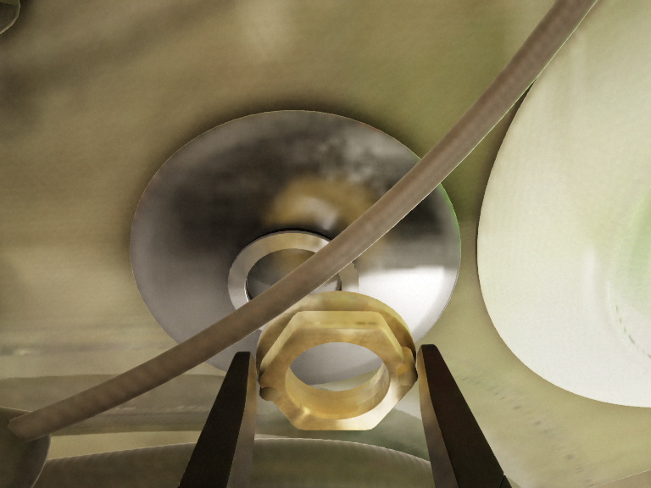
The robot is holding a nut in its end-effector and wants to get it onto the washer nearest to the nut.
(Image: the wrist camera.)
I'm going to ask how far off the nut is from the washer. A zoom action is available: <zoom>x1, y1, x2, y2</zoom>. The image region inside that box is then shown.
<zoom>120, 70, 510, 460</zoom>
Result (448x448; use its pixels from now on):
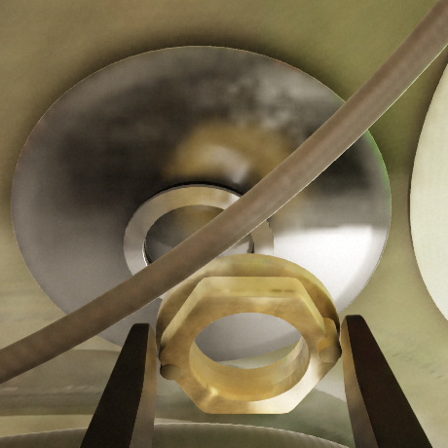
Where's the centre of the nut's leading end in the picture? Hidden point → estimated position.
[247, 327]
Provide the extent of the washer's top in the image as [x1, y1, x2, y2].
[122, 187, 274, 307]
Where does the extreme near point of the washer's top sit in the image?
[196, 186]
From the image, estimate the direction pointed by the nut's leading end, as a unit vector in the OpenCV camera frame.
[-0.02, -0.48, 0.88]
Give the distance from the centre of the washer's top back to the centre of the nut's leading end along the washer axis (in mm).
29.4 mm
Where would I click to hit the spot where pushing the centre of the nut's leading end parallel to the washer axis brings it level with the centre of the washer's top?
[242, 255]
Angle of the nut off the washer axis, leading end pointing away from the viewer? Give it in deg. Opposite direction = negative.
3
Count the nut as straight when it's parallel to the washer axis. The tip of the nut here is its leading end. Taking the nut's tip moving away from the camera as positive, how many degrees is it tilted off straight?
3°
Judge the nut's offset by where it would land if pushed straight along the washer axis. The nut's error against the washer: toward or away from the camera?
Away
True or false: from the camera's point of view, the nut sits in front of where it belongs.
False
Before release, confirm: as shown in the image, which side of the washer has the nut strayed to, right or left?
Right
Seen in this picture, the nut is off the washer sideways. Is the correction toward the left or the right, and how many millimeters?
Toward the left, 12.9 mm
